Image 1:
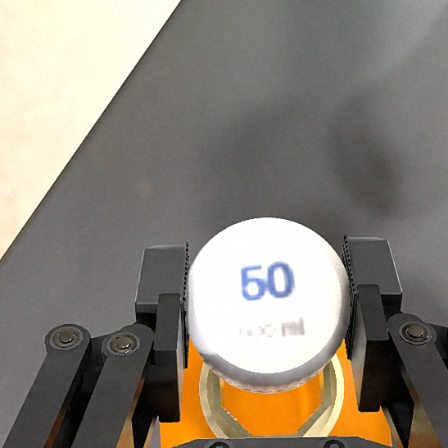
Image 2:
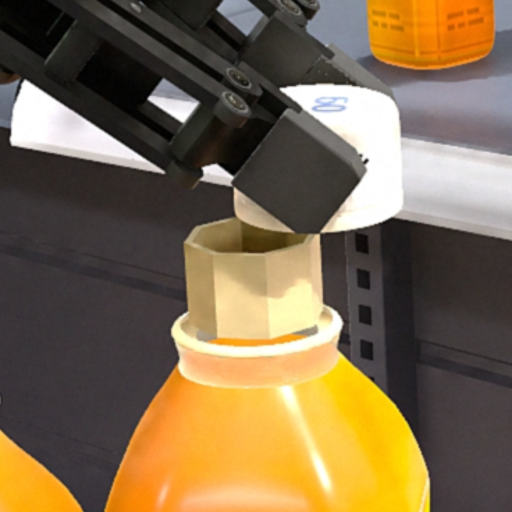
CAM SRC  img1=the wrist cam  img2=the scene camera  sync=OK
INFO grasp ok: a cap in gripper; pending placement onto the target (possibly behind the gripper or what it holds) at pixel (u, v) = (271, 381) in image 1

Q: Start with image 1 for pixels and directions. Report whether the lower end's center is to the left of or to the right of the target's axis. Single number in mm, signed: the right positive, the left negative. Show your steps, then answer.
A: Lower end at [266, 314], target at [271, 381]
Gap along the axis ≈ 5.6 mm
Pushed straight on, it lands at [266, 317]
Its miss has a component of 5.1 px to the left
Scale that way ≈ 4.69 px/mm
Offset = 5.1 / 4.69 = 1.1 mm
Answer: -1.1

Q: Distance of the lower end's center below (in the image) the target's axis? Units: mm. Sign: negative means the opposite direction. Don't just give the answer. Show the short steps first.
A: Lower end at [266, 314], target at [271, 381]
Gap along the axis ≈ 5.6 mm
Pushed straight on, it lands at [266, 317]
Its miss has a component of 63.2 px toward the top of the picture
Scale that way ≈ 4.76 px/mm
Offset = 63.2 / 4.76 = 13.3 mm
Answer: -13.3
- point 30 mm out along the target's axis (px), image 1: [271, 369]
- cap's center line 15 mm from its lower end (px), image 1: [267, 302]
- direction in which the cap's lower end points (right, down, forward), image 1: [-0.02, 0.29, 0.96]
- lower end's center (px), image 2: [318, 207]
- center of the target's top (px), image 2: [252, 235]
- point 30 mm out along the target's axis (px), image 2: [243, 85]
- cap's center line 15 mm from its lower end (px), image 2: [315, 133]
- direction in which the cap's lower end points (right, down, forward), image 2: [0.05, 0.95, 0.31]
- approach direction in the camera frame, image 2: [0.05, 0.95, 0.30]
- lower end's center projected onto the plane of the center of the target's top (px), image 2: [320, 235]
